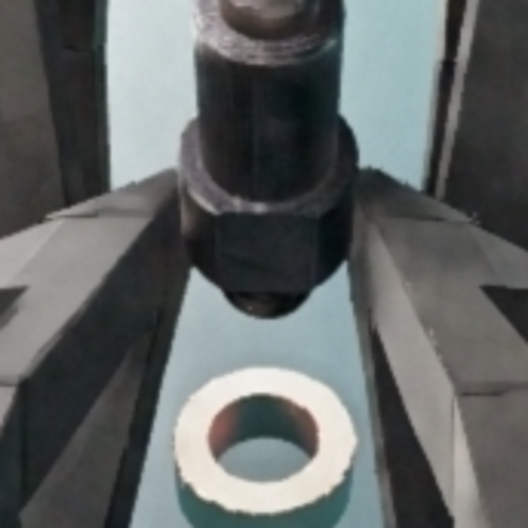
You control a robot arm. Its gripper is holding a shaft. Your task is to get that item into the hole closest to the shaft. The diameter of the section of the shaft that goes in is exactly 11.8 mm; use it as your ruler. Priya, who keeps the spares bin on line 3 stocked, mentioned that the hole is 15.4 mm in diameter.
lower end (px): (266, 284)
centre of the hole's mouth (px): (264, 436)
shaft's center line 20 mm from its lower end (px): (266, 186)
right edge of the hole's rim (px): (320, 436)
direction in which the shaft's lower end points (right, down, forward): [-0.04, 0.63, 0.77]
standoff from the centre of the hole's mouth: 28.0 mm
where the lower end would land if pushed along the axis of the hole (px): (266, 427)
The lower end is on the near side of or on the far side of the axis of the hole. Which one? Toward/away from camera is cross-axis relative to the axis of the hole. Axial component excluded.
far side
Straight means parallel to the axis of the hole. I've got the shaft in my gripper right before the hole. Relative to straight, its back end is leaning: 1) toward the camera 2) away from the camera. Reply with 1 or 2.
1
